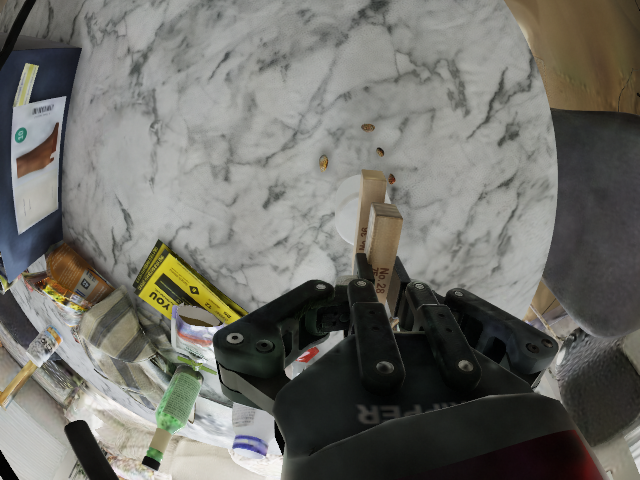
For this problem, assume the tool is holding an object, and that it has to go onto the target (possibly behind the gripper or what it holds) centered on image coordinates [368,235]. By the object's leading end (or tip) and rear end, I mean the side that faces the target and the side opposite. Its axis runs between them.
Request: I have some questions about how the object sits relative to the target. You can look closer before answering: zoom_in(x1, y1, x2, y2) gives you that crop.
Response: zoom_in(270, 160, 490, 380)
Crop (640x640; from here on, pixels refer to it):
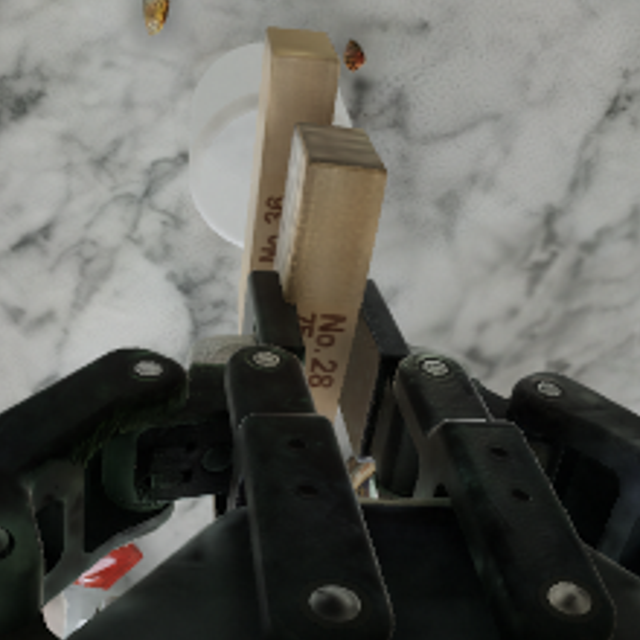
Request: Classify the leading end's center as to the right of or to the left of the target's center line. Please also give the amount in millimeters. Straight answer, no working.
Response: Right, 1 mm
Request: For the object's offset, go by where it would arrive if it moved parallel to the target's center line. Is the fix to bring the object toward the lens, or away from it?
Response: Toward the lens, 11 mm.
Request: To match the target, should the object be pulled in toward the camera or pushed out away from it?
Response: Pulled in
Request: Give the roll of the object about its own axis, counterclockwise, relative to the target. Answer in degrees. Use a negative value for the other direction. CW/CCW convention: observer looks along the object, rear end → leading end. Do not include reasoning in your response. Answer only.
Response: -1
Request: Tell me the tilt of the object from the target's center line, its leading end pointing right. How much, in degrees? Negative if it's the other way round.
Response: -1
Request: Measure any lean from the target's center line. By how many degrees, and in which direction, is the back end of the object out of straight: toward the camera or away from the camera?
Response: 3°, toward the camera
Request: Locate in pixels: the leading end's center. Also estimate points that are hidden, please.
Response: (302, 289)
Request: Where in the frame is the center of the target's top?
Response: (287, 219)
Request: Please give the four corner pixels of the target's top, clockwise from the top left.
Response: (270, 51), (344, 58), (298, 359), (236, 354)
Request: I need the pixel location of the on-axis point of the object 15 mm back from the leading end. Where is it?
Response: (309, 325)
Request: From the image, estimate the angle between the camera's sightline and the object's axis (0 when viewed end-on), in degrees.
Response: 29°
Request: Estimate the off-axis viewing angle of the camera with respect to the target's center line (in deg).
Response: 27°
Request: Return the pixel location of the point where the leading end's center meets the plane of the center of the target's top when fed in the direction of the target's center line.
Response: (298, 262)
